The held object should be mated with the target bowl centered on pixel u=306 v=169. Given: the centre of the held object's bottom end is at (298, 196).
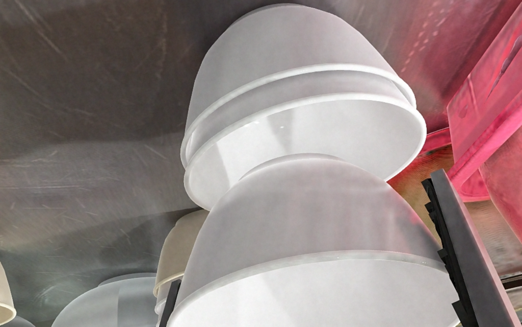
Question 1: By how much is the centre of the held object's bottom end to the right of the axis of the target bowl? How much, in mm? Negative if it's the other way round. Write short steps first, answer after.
Leading end at (298, 196), target bowl at (306, 169)
Gap along the axis ≈ 9.8 mm
Pushed straight in, it lands at (292, 173)
Its miss has a component of 14.2 px to the left
Scale that way ≈ 2.63 px/mm
Offset = 14.2 / 2.63 = 5.4 mm
So: -5.4
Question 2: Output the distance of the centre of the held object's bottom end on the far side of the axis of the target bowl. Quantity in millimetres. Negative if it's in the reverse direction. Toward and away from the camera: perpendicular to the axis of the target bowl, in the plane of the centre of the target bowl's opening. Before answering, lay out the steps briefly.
Leading end at (298, 196), target bowl at (306, 169)
Gap along the axis ≈ 9.8 mm
Pushed straight in, it lands at (292, 173)
Its miss has a component of 0.3 px further from the camera
Scale that way ≈ 1.11 px/mm
Offset = 0.3 / 1.11 = 0.3 mm
So: +0.3
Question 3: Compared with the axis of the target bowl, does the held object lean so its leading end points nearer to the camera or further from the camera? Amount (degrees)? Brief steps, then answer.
If it were straight, the held object would be seen about 68° from end-on
It's seen about 55° from end-on
Its tail end leans 68 - 55 = 13° nearer to the camera, so its leading end points further from the camera
So: Further, 13°
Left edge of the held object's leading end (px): (231, 209)
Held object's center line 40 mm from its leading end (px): (314, 299)
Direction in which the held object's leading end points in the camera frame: [-0.08, -0.77, 0.63]
